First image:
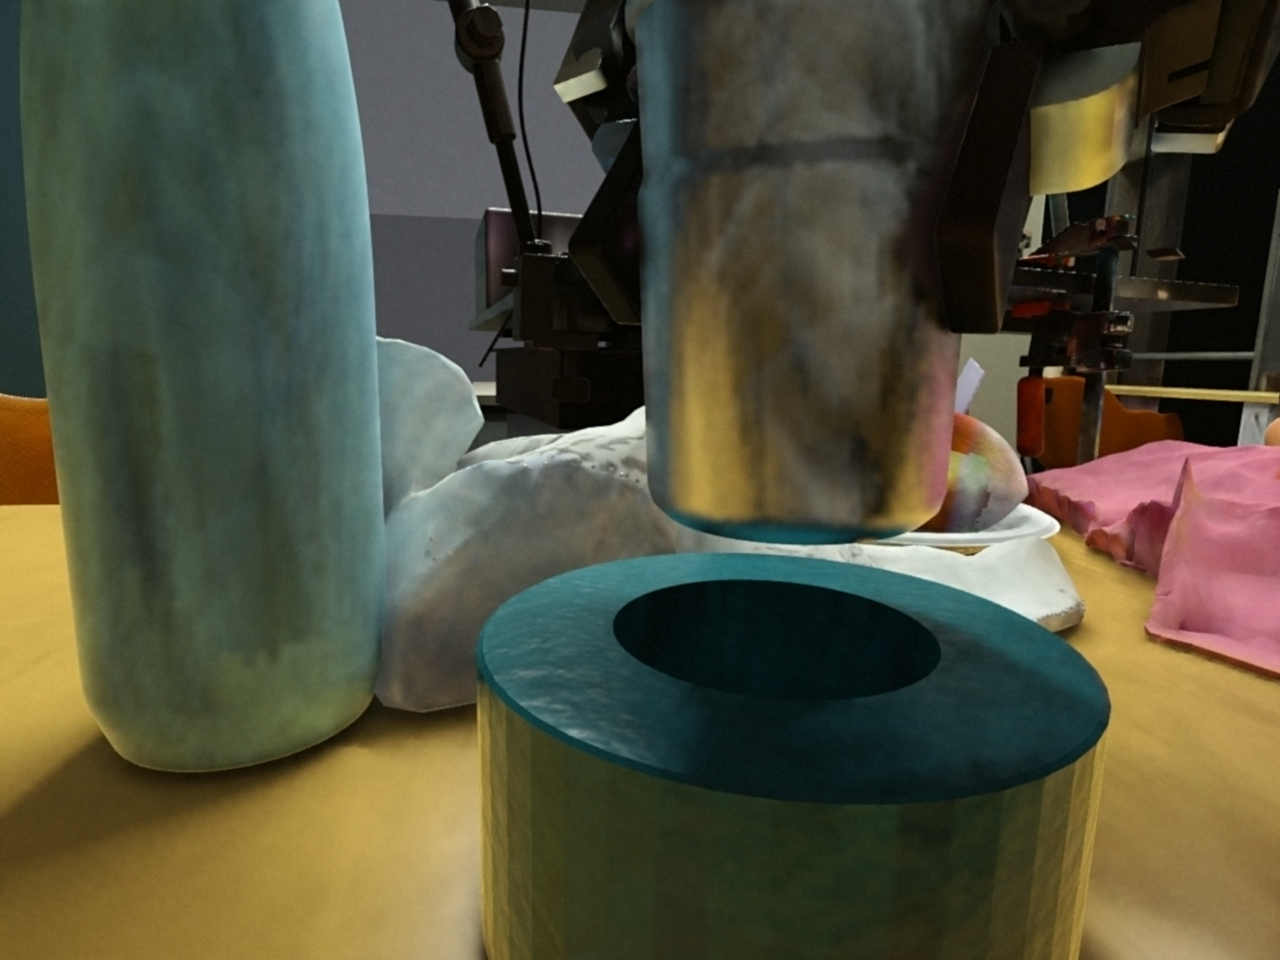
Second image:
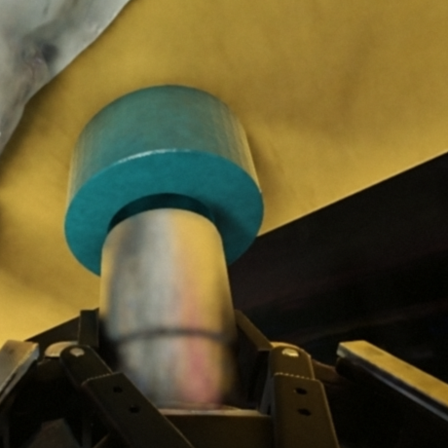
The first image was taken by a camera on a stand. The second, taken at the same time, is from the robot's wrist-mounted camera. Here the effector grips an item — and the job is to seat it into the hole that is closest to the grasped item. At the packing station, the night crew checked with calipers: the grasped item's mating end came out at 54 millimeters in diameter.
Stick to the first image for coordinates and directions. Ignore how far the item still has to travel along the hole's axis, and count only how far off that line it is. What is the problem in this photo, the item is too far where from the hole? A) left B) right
B
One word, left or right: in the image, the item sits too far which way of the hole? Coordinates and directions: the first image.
right
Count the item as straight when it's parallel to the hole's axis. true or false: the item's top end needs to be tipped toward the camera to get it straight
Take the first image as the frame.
false
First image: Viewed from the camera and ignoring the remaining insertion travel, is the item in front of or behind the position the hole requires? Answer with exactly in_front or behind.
behind
